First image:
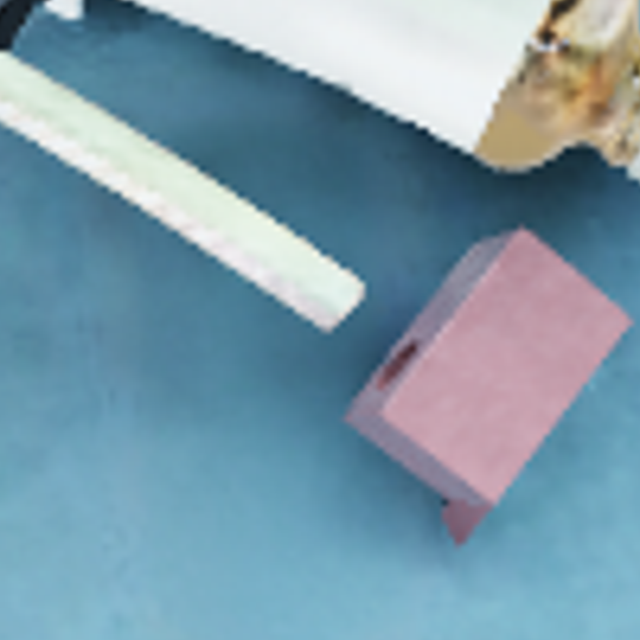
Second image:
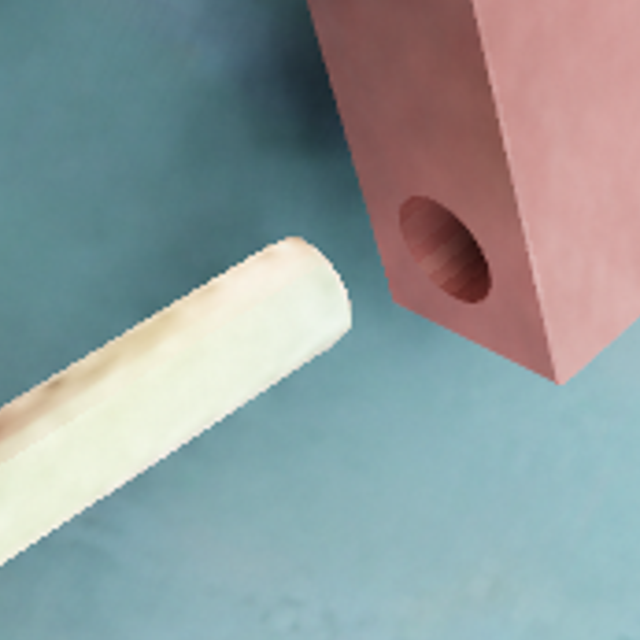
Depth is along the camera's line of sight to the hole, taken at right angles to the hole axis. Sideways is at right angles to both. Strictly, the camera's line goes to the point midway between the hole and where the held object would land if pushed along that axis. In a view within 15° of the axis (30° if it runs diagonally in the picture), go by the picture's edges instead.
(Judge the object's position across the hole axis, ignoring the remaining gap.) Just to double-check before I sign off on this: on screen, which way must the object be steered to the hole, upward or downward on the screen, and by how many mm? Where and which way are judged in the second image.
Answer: Downward, 6.5 mm
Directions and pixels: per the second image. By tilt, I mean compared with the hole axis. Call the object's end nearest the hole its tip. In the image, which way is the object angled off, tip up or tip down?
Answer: Tip down
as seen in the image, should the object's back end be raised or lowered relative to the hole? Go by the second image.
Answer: it should be lowered.
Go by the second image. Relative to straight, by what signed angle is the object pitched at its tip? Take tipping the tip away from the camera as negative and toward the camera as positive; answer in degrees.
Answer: +5°
